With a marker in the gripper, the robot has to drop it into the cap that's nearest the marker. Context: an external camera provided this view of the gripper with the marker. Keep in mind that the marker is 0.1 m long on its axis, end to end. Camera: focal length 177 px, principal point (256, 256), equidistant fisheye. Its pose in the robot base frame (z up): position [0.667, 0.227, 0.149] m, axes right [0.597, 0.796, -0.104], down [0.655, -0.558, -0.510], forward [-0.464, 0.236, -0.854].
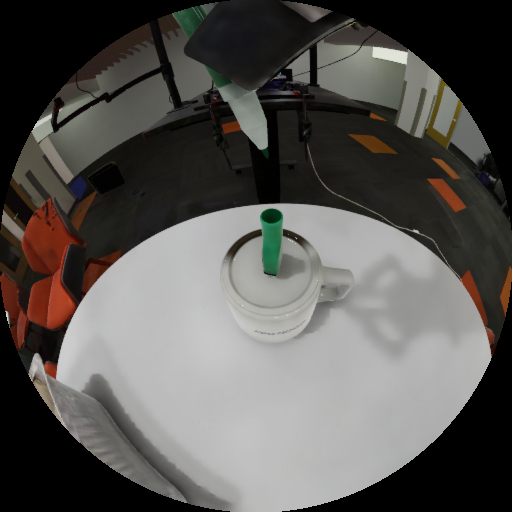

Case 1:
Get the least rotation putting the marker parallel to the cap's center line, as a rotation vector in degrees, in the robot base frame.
[-11, 9, 0]
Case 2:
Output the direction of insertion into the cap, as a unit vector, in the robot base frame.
[0.00, 0.00, -1.00]
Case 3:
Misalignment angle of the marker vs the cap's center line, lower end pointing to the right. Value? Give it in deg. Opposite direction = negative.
14
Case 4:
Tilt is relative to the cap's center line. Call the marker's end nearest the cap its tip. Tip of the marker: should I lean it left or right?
Left.
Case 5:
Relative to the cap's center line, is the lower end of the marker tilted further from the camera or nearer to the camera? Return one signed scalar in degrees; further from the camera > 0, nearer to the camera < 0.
0
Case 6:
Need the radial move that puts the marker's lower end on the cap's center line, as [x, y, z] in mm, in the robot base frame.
[-0.2, 0.0, 0.0]
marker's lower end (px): (268, 159)
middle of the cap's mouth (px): (271, 215)
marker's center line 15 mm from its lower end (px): (252, 122)
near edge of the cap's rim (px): (271, 223)
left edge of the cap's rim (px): (261, 216)
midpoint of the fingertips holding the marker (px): (232, 68)
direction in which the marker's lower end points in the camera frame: [0.35, 0.49, 0.80]
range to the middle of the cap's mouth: 8.4 cm
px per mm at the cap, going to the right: 2.1
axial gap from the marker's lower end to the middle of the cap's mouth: 29.7 mm
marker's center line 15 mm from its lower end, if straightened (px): (264, 119)
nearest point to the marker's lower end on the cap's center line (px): (267, 159)
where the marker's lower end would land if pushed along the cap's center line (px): (271, 215)
